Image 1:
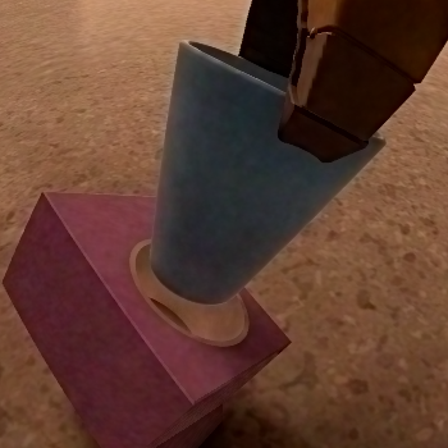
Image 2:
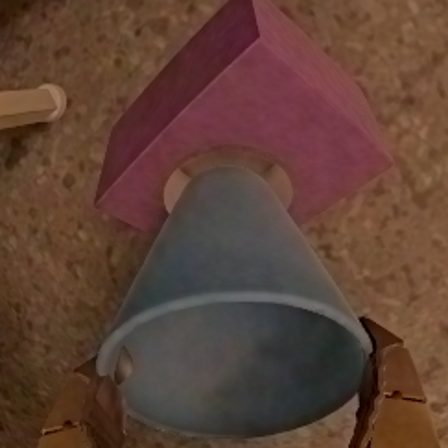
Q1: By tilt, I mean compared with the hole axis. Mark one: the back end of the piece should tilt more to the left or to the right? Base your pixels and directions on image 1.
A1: right

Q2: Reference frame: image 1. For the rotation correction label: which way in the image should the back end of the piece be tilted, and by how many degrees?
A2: Right, 11°

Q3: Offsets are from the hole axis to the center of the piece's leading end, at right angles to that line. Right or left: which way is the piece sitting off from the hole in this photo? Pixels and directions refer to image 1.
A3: left

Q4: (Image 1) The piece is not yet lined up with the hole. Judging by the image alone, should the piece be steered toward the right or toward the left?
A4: Toward the right

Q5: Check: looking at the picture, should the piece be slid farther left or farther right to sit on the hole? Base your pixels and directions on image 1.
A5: Farther right

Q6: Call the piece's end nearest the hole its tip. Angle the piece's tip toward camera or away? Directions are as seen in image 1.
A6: toward

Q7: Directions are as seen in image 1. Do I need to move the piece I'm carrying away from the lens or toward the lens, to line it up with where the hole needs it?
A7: I need to move it away from the lens.

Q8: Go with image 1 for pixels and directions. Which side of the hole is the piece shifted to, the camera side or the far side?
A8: The camera side, 2 mm.

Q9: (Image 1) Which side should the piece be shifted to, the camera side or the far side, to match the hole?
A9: The far side, 2 mm.
